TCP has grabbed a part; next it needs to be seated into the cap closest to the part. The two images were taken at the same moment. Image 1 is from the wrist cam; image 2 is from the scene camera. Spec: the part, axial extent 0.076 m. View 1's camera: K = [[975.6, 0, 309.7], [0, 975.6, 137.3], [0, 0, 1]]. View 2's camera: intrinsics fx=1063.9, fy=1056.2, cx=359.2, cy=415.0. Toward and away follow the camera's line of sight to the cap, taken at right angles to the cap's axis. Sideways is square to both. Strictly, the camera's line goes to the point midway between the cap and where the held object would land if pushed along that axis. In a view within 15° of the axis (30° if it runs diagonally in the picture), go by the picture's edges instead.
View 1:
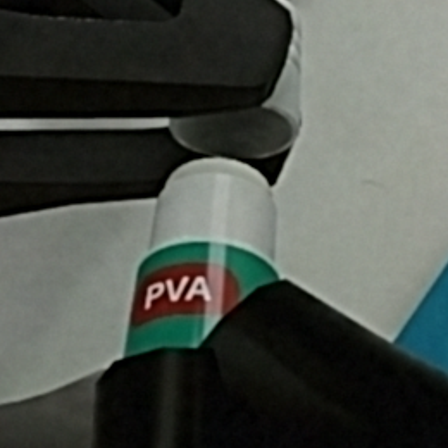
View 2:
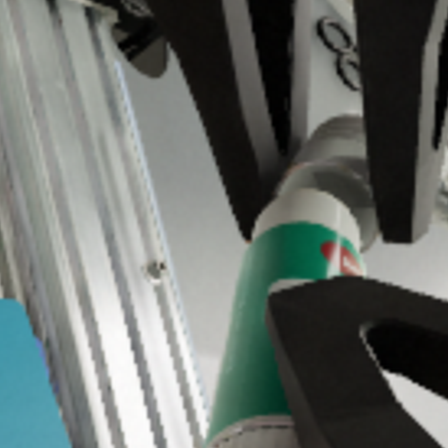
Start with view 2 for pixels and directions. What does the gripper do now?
Swing the part's rear end 12 deg left and 9 deg to the far side, pivoting on its leading end. Shift the part 1.2 mm right and 1.3 mm to the far side. Then slide it straight in.
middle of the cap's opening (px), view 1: (234, 130)
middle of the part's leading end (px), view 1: (219, 190)
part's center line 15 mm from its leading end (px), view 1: (209, 276)
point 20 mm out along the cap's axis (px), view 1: (227, 255)
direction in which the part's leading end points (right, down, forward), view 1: [0.02, -0.74, 0.68]
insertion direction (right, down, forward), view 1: [0.01, -0.88, 0.47]
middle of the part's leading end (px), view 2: (307, 230)
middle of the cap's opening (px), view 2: (327, 212)
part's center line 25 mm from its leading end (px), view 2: (299, 309)
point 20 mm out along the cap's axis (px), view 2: (291, 270)
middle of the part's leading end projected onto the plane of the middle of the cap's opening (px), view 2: (324, 202)
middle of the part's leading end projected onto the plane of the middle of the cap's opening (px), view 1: (222, 131)
